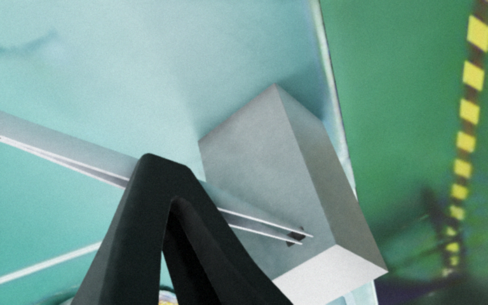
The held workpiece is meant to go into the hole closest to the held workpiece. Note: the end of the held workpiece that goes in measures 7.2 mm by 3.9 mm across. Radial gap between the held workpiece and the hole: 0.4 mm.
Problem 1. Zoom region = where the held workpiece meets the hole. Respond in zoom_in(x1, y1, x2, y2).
zoom_in(200, 165, 340, 305)
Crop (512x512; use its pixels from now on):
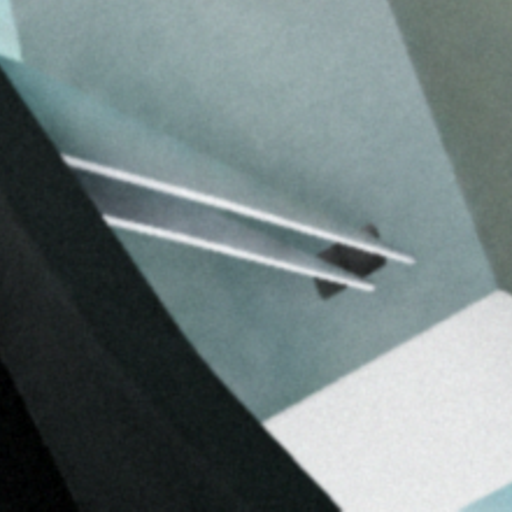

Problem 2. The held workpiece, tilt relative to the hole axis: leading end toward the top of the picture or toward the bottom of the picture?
up

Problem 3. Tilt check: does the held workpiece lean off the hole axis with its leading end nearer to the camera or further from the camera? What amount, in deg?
9 deg nearer

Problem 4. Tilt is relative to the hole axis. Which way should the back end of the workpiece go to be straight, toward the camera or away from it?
Toward the camera, by 9°.

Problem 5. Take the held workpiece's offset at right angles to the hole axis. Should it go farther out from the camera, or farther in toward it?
Farther out from the camera, 7 mm.

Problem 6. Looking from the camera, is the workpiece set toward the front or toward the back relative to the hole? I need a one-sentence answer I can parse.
It is set toward the front.

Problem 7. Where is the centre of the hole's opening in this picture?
(347, 261)

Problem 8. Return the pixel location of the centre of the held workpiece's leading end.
(392, 273)

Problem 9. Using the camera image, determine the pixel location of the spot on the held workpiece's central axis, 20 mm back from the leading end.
(233, 213)

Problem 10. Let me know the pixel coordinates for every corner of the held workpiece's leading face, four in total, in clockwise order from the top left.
(367, 285), (415, 253), (417, 261), (369, 292)

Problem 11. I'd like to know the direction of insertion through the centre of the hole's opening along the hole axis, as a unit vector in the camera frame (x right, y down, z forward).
[0.62, 0.39, 0.68]

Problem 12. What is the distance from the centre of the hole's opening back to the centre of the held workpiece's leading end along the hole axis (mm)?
3
